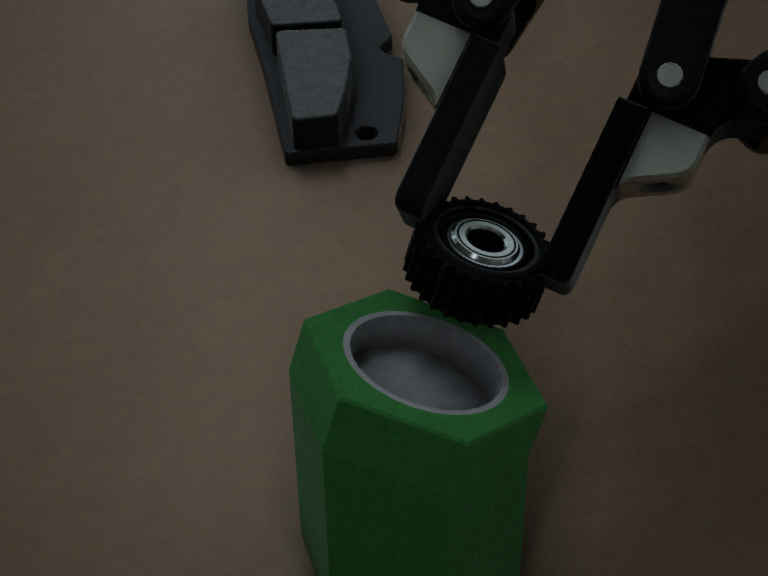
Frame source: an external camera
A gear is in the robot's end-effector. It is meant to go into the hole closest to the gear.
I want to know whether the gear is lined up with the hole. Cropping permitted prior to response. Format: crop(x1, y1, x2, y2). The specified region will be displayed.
crop(210, 166, 620, 576)
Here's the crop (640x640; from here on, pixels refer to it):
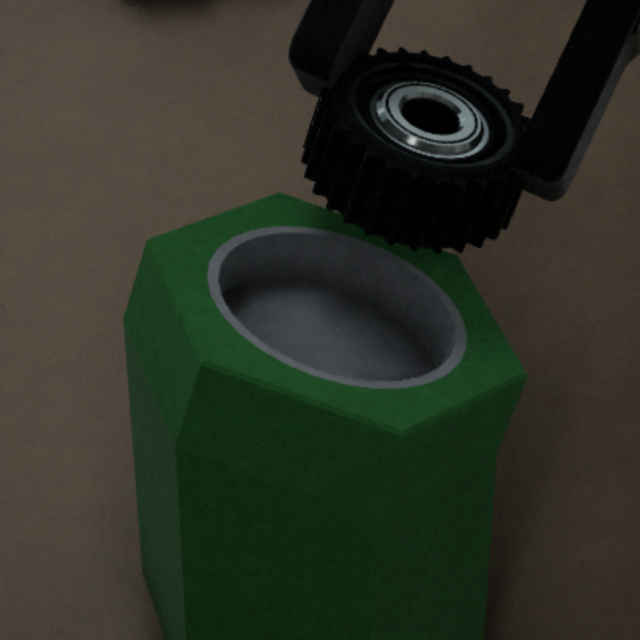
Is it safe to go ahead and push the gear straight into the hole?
Not yet. Swing the gear's rear end 6.7° farther from the camera, pivoting on its leading end. Shift the gear 3.2 mm left and 17.4 mm closer to the camera. Then slide it straight in.
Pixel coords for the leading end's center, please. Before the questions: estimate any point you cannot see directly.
[406, 185]
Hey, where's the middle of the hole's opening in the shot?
[337, 304]
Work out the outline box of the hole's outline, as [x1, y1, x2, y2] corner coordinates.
[219, 232, 455, 380]
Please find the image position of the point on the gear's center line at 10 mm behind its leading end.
[427, 125]
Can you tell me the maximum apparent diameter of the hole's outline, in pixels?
246 px
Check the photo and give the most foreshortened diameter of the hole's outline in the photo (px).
131 px
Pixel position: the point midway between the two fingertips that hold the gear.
[424, 133]
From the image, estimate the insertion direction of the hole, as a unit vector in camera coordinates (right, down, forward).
[-0.27, 0.82, 0.50]
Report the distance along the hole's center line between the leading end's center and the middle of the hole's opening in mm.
9.7 mm
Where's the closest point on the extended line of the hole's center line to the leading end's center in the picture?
[359, 241]
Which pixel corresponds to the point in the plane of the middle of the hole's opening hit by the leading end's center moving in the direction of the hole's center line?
[384, 246]
